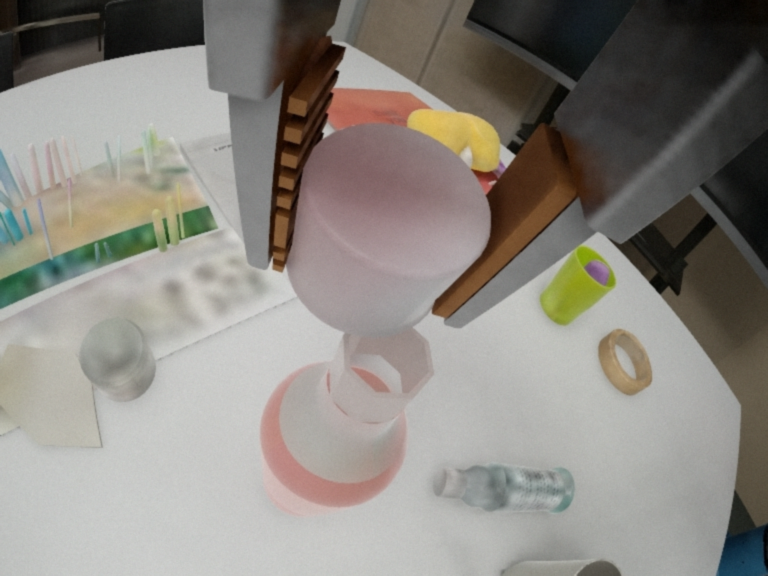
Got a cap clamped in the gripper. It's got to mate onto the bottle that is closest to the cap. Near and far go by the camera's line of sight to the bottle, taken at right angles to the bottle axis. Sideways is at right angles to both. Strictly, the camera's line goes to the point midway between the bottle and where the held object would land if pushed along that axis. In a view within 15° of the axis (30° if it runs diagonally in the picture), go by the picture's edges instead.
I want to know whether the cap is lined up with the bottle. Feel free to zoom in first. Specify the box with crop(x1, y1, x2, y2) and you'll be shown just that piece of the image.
crop(140, 100, 490, 450)
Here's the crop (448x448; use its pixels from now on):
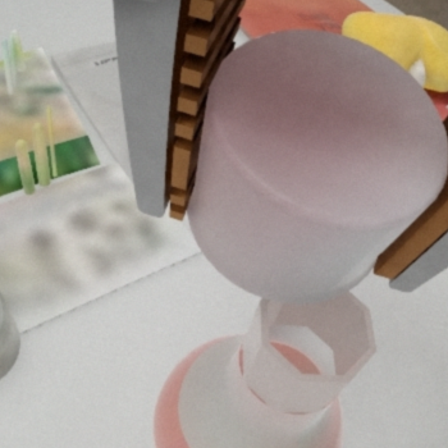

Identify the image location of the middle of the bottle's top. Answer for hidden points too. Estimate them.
(319, 325)

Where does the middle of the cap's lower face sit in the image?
(290, 204)

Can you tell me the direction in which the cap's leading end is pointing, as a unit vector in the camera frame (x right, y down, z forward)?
[-0.28, 0.42, 0.86]

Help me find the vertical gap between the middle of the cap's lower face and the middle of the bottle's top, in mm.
25 mm

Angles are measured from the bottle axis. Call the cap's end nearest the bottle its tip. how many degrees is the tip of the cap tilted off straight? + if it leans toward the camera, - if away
-12°

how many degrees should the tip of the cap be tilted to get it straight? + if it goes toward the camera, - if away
+12°

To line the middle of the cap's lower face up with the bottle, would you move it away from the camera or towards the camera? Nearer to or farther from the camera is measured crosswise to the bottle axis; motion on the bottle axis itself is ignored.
Towards
